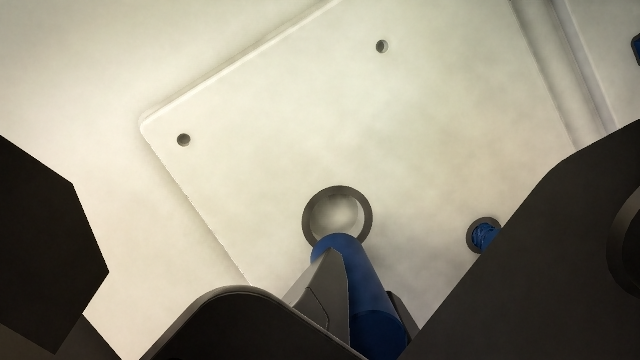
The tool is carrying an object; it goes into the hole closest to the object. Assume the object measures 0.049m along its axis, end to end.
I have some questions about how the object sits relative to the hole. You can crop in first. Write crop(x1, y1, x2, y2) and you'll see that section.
crop(240, 100, 500, 360)
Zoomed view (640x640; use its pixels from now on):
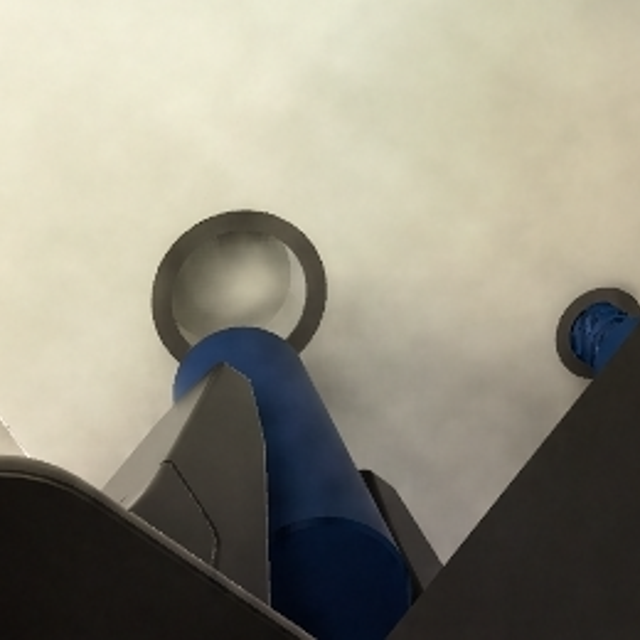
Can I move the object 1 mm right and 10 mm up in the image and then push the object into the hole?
Not yet. Swing the object's rear end 4.5° right, pivoting on its leading end. Then make that move, and slide it straight in.
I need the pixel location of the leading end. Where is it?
x=240, y=389
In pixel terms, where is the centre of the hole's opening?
x=240, y=297
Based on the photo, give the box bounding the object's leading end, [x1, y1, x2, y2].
[172, 325, 307, 451]
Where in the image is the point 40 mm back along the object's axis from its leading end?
x=301, y=553
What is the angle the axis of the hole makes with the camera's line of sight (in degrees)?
22.3°
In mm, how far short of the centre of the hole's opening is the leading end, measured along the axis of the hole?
6 mm
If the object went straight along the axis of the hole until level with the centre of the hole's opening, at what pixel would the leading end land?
x=229, y=371
